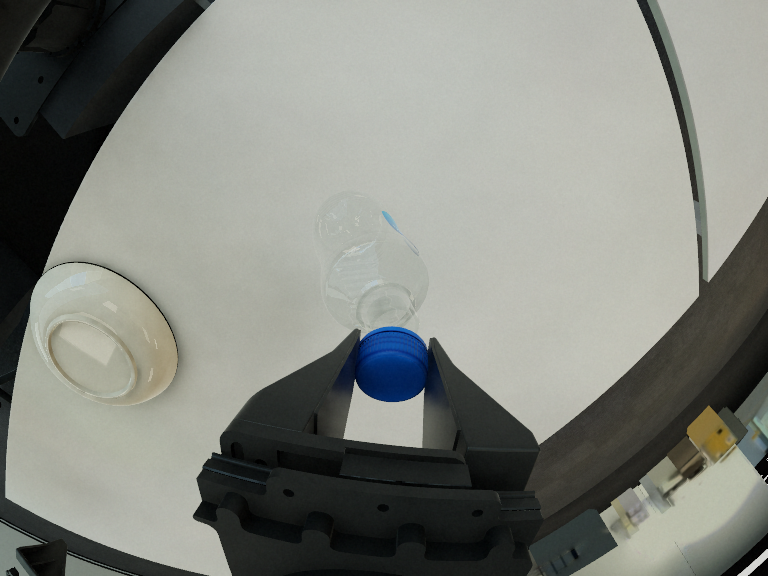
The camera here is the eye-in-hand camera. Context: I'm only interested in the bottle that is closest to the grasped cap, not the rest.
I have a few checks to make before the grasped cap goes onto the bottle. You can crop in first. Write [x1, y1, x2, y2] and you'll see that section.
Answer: [310, 260, 470, 420]
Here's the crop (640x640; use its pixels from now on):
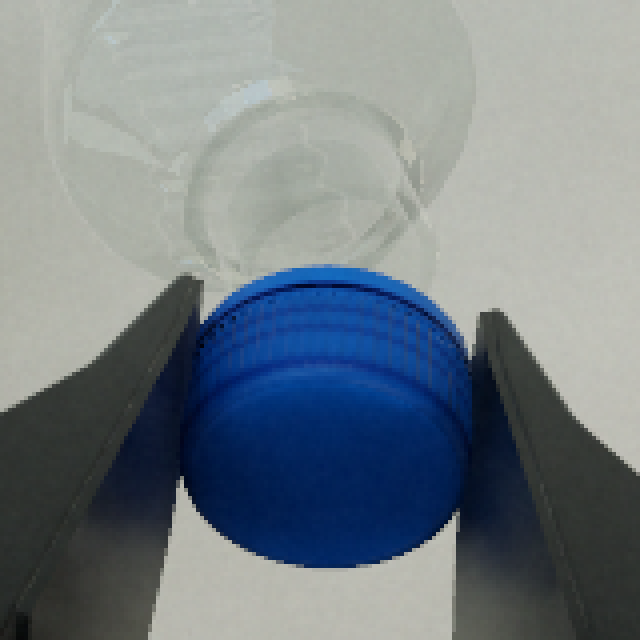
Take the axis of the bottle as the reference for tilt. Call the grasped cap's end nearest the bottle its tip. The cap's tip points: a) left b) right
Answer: b
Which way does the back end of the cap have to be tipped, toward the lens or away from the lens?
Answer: Away from the lens
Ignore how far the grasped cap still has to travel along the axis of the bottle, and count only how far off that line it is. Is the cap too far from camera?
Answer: No
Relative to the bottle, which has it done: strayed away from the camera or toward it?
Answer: toward
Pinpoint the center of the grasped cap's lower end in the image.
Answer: (330, 376)
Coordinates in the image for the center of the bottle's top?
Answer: (336, 274)
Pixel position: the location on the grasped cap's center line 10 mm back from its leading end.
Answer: (326, 437)
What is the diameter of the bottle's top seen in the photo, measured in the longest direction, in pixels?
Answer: 215 px
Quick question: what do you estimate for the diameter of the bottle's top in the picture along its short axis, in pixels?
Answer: 160 px
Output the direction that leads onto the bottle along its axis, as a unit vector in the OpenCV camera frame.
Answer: [-0.24, -0.52, 0.82]
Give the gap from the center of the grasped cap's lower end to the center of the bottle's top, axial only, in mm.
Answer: 18.0 mm
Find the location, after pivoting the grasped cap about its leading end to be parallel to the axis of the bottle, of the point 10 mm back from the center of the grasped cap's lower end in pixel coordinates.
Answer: (353, 436)
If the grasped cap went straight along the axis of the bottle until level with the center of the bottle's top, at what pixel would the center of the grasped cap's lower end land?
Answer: (292, 279)
